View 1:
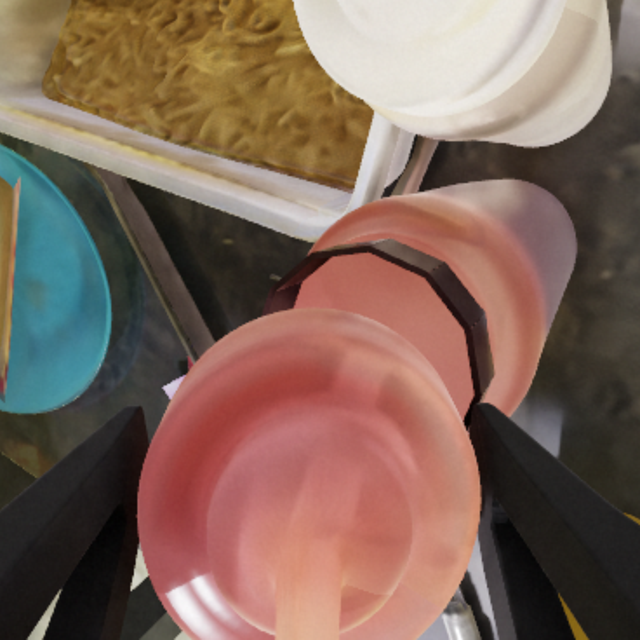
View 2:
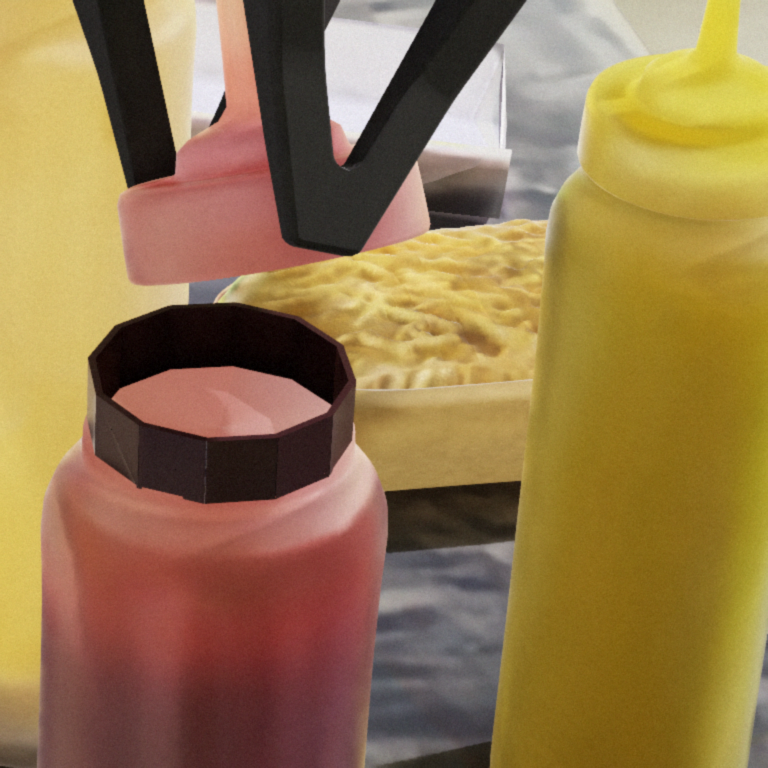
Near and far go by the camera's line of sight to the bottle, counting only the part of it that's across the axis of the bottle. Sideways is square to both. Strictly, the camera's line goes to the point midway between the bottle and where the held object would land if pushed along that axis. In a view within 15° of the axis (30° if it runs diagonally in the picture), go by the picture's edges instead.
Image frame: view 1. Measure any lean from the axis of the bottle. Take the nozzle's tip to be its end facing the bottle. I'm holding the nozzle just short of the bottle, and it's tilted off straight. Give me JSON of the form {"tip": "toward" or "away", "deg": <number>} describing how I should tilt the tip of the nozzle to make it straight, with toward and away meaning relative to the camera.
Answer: {"tip": "toward", "deg": 19}

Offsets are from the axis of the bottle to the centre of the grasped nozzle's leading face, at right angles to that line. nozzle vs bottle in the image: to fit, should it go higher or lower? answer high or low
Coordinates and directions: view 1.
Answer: high

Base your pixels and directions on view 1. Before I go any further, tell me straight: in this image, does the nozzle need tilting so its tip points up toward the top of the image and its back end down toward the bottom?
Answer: No

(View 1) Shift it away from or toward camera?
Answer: Toward

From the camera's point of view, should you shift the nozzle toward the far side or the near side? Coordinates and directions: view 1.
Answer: The near side

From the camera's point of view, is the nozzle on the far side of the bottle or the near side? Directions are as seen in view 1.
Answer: The far side
